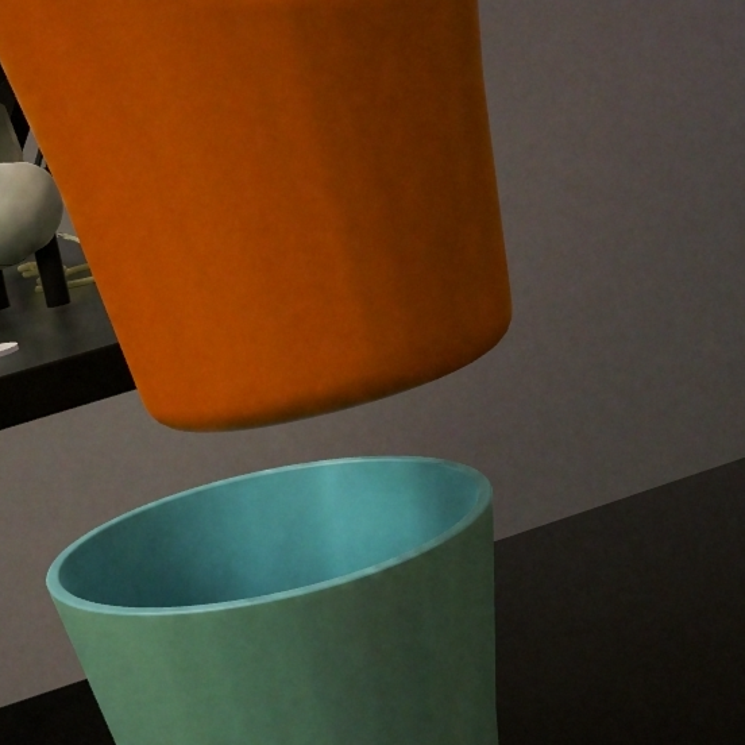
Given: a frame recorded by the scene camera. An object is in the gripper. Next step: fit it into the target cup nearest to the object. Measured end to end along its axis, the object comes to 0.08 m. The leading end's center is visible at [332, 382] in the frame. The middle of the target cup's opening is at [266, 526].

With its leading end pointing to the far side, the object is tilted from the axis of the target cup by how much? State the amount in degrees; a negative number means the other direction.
-2

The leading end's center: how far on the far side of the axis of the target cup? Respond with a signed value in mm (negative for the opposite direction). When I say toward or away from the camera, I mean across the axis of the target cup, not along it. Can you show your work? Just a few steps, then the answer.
Leading end at [332, 382], target cup at [266, 526]
Gap along the axis ≈ 25.8 mm
Pushed straight in, it lands at [363, 533]
Its miss has a component of 27.1 px to the near side
Scale that way ≈ 1.69 px/mm
Offset = 27.1 / 1.69 = 16.0 mm
Answer: -16.0

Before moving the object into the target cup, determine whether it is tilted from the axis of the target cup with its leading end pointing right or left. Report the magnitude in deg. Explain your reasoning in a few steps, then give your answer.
Leading end at [332, 382]
50 mm back along its center line: [252, 69]
If it were straight, that would be at [269, 64]
The difference has a component of 17.7 px left
At about 6.6 px/mm, that's 17.7 / 6.6 = 2.7 mm
Its top leans asin(2.7 / 50) = 3° that way, so its leading end points right
Answer: 3° right

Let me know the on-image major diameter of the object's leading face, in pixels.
352

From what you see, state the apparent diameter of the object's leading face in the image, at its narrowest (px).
61

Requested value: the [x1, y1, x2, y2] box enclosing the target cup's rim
[59, 459, 478, 606]

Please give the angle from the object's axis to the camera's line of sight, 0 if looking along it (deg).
80

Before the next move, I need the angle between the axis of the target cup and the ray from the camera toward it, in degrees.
74

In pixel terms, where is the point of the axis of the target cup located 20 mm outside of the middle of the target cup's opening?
[242, 416]

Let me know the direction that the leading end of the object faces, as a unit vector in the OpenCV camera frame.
[0.26, 0.94, 0.24]

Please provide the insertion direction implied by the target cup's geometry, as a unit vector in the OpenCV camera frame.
[0.21, 0.94, 0.27]
